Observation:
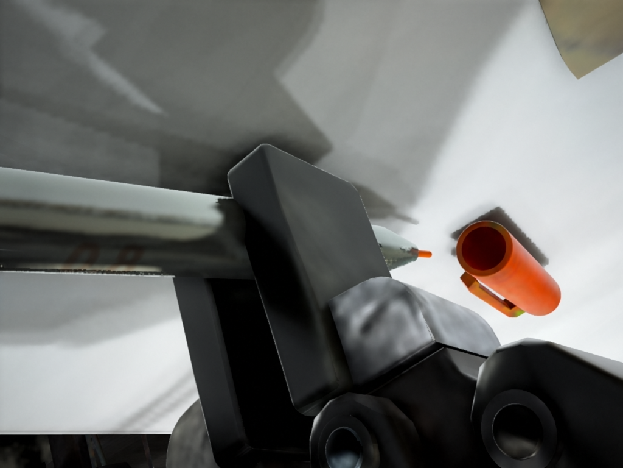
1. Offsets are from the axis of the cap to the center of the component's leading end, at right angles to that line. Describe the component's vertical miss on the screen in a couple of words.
Too far down
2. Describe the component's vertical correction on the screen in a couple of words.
Move it up
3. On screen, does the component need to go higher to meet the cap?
Yes
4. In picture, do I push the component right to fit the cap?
Yes
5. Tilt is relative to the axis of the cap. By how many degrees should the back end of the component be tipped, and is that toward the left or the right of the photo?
9°, toward the right.
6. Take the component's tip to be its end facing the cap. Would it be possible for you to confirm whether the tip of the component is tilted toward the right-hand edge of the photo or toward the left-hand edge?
It is tilted toward the right-hand edge.
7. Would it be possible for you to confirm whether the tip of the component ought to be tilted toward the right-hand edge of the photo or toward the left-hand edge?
It ought to be tilted toward the left-hand edge.
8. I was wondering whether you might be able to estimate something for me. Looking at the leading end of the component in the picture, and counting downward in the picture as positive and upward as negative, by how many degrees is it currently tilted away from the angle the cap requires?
-9°
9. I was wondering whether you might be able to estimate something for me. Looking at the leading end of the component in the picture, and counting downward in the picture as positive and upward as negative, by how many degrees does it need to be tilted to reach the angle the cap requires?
+9°
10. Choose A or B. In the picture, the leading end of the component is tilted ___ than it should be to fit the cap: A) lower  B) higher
B
